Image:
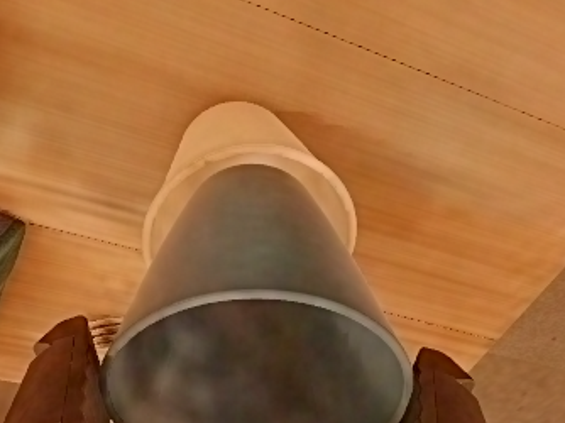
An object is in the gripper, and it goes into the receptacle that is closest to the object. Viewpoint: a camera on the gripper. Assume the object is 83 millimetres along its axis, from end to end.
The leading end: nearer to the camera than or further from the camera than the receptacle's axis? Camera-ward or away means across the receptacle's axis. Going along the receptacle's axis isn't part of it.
Nearer
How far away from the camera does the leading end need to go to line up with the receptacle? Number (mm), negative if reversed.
18
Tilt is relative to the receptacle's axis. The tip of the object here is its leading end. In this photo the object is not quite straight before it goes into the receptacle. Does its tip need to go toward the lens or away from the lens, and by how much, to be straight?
Away from the lens, 3°
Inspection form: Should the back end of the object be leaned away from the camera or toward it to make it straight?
The back end should be leaned 3° toward the camera.
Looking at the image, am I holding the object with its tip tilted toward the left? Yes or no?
No
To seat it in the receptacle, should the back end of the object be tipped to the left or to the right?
right
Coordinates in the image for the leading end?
[250, 216]
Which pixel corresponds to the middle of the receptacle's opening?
[250, 247]
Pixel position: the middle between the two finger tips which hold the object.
[253, 347]
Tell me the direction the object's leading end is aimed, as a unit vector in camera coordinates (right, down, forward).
[0.02, -0.65, 0.76]
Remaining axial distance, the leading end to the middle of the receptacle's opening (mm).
4 mm
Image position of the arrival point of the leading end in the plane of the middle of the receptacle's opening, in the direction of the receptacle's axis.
[249, 210]
